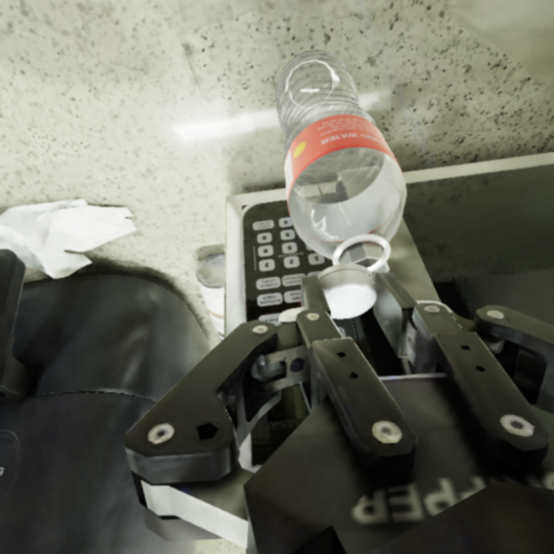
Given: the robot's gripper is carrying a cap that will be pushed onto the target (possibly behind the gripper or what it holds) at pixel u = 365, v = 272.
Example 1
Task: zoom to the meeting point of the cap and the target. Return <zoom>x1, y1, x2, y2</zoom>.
<zoom>280, 190, 430, 340</zoom>
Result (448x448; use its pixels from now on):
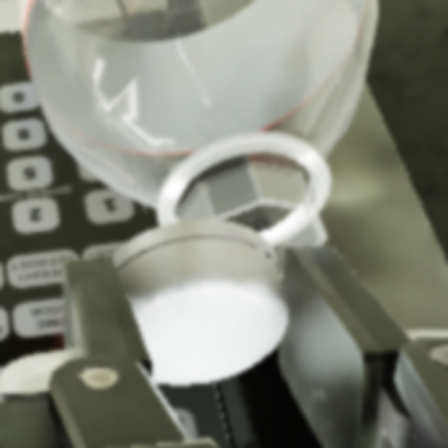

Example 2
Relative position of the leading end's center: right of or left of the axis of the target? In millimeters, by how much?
left, 11.6 mm

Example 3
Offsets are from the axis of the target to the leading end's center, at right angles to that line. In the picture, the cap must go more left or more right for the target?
More right

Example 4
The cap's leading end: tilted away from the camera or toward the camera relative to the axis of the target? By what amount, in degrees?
away, 0.8°

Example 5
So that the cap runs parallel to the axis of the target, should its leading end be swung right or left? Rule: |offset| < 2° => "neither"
neither

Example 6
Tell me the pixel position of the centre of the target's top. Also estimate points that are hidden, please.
(256, 247)

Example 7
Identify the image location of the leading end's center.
(186, 277)

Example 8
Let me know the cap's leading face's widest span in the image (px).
180 px

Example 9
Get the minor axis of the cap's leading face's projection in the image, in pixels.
110 px

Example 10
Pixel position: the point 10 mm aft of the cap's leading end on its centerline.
(198, 328)

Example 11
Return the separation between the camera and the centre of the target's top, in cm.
18.2 cm

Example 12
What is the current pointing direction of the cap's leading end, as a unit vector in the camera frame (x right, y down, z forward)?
[-0.06, -0.77, 0.64]

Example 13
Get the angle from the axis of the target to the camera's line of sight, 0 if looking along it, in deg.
52.7°

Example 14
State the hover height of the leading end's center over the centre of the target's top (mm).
4.7 mm

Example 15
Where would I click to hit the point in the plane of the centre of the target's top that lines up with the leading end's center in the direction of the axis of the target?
(180, 253)
